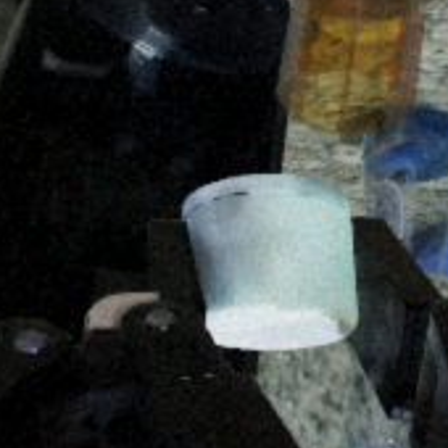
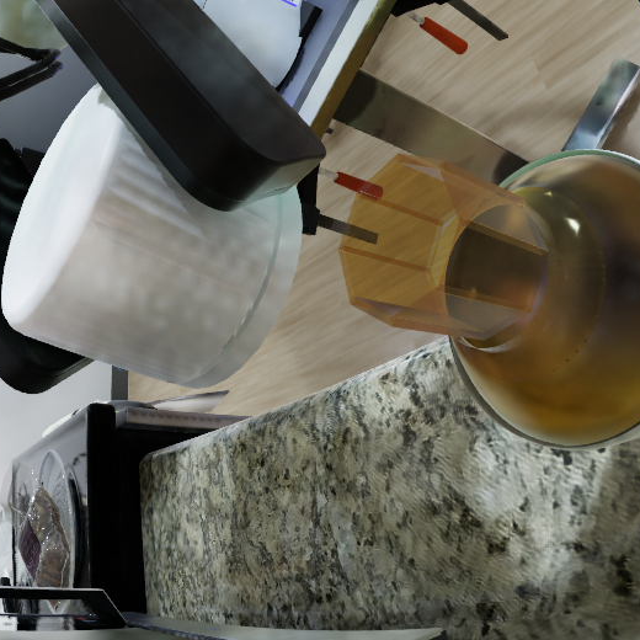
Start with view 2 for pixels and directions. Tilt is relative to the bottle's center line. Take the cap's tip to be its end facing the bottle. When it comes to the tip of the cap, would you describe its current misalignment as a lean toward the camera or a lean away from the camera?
Away

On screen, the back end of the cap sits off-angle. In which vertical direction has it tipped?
Up

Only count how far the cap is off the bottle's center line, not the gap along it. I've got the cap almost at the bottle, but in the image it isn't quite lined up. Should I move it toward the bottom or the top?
top

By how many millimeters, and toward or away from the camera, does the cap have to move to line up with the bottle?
5.0 mm toward the camera.

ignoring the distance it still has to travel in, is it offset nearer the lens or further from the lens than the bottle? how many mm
further from the lens, 5.0 mm

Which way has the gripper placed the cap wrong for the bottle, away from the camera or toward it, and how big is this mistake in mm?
Away from the camera, 5.0 mm.
